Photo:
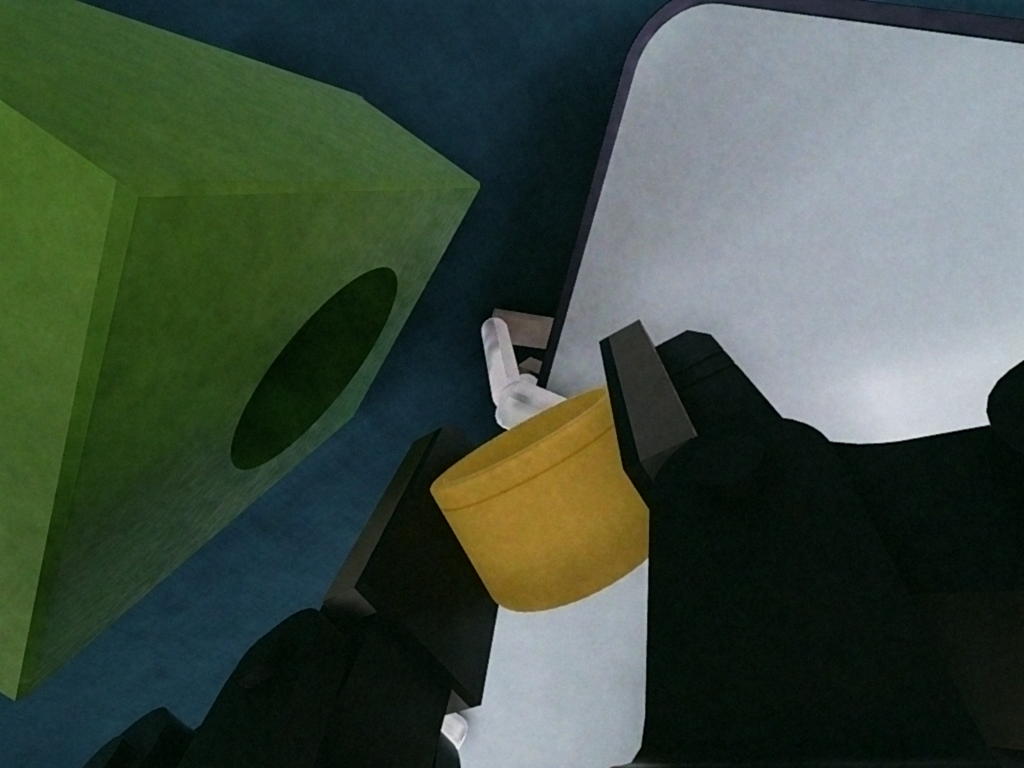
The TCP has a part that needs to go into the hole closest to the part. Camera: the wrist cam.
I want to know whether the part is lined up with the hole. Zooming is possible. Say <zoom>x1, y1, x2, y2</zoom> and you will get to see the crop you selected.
<zoom>180, 20, 790, 630</zoom>
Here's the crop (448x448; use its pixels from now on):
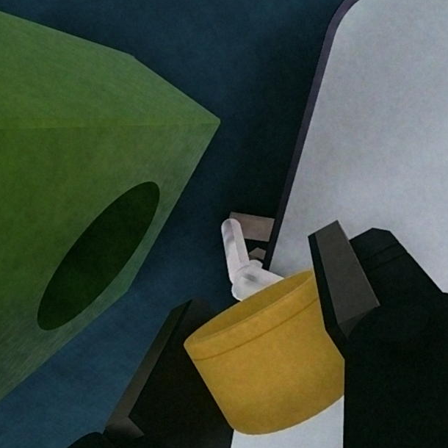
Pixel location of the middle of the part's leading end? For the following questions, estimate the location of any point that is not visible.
(252,303)
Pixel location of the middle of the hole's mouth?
(106,256)
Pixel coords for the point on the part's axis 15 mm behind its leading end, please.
(289,369)
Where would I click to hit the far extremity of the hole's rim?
(125,264)
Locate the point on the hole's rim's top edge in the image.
(158,186)
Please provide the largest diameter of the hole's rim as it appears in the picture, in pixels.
185 px
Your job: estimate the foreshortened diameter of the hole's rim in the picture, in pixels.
53 px
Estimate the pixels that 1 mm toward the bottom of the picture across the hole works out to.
5.3
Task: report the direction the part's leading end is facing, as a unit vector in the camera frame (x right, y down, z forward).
[-0.48, -0.88, -0.02]
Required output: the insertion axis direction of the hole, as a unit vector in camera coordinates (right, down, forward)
[-0.82, -0.57, -0.05]
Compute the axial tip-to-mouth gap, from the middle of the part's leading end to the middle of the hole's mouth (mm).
28 mm
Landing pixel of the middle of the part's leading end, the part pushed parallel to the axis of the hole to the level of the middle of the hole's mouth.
(132,220)
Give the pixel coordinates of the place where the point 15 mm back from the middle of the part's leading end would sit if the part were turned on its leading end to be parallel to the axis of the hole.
(314,346)
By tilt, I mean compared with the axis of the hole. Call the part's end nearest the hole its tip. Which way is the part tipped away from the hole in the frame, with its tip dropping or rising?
rising
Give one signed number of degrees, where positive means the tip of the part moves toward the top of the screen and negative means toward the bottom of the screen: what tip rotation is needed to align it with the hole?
-26
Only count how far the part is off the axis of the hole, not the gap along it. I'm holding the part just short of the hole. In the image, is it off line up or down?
up
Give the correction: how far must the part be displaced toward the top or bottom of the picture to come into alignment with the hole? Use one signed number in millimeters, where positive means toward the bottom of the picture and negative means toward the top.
+8 mm
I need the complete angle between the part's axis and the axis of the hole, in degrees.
26°
